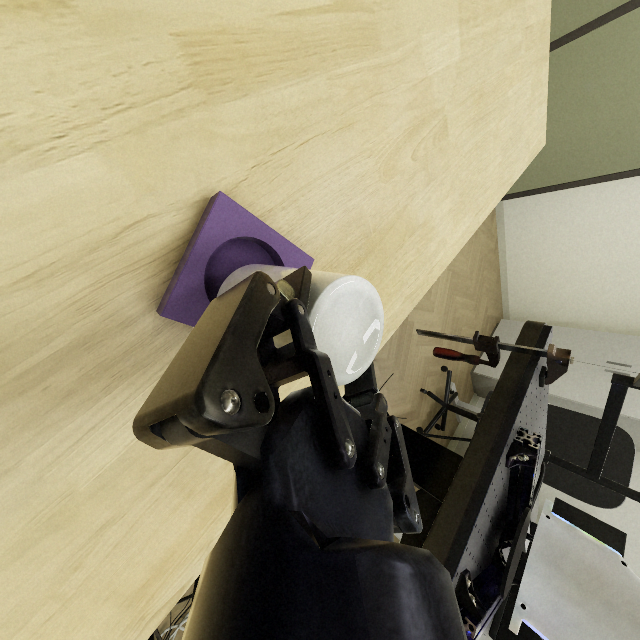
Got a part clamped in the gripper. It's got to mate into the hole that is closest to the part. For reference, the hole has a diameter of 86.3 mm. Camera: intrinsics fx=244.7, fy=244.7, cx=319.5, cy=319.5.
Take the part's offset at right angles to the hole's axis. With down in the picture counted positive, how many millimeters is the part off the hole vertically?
23 mm
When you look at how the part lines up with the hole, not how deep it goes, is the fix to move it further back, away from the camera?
No
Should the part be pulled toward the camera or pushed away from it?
pulled
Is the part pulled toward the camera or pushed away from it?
pushed
